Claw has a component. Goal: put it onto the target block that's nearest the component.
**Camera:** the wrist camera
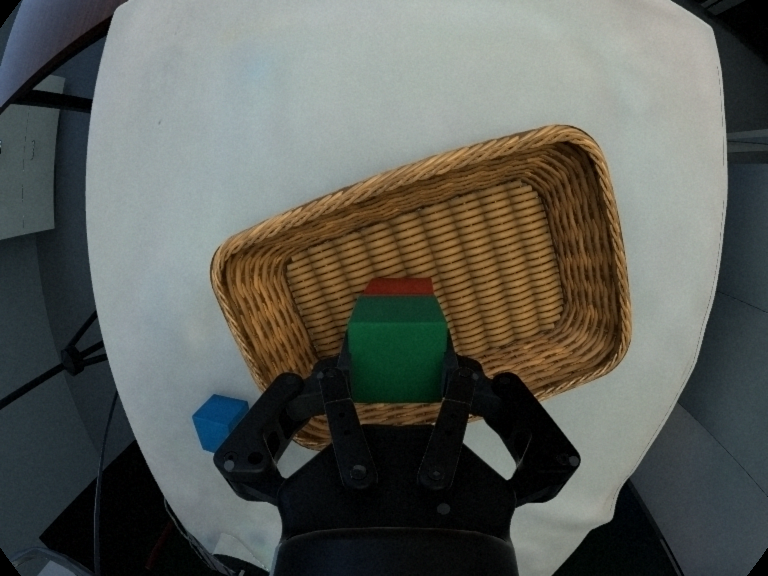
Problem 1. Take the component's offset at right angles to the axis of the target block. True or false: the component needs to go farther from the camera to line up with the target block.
True
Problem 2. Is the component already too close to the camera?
Yes
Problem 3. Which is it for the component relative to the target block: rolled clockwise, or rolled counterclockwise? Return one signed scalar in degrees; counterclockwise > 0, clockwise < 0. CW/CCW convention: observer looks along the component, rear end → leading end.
-1
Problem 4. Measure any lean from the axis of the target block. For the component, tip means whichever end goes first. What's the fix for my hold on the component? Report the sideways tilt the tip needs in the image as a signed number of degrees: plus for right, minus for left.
4°
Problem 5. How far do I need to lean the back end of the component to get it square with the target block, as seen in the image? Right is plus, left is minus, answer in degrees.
-4°
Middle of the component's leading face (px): (397, 330)
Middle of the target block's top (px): (398, 328)
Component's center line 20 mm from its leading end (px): (397, 342)
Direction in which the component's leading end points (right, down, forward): [0.04, -0.26, 0.97]
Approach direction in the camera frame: [0.10, -0.26, 0.96]
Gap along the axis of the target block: 0.84 cm
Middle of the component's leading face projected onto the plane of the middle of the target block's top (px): (398, 325)
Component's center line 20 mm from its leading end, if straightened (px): (395, 342)
